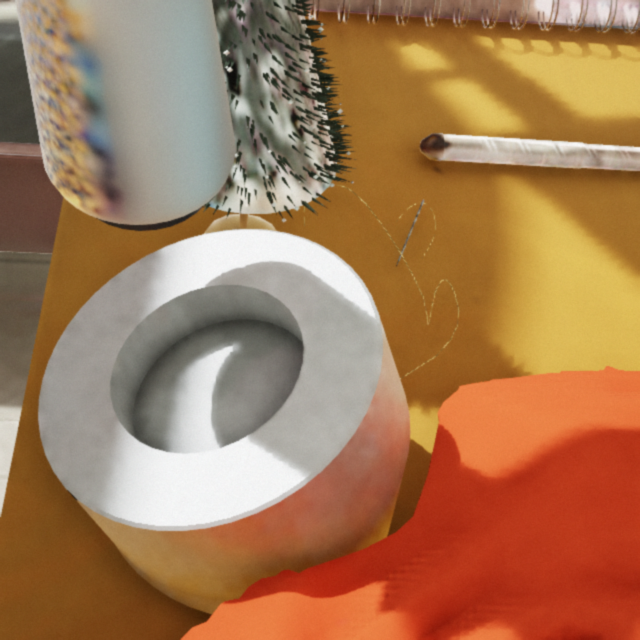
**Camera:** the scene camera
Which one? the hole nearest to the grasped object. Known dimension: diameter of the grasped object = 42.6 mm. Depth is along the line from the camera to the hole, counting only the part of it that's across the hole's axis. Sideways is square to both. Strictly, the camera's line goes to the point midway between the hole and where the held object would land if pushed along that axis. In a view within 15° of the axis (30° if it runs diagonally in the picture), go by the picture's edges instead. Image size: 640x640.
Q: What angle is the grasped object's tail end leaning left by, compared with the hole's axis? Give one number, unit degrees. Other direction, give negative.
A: -13
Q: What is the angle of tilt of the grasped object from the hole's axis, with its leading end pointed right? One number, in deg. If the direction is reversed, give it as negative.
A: -13
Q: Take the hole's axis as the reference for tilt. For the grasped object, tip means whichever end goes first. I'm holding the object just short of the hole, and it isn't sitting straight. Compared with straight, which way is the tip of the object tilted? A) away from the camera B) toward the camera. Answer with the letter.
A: A
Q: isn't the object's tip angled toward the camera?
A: no
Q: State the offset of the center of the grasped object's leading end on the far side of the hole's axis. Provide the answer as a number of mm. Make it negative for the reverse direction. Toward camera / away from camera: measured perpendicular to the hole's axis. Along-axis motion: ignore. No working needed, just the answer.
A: 30
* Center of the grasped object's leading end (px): (145, 181)
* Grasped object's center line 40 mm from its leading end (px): (123, 43)
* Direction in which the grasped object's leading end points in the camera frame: [-0.01, 0.60, 0.80]
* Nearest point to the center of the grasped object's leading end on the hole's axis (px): (158, 281)
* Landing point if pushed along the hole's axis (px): (190, 267)
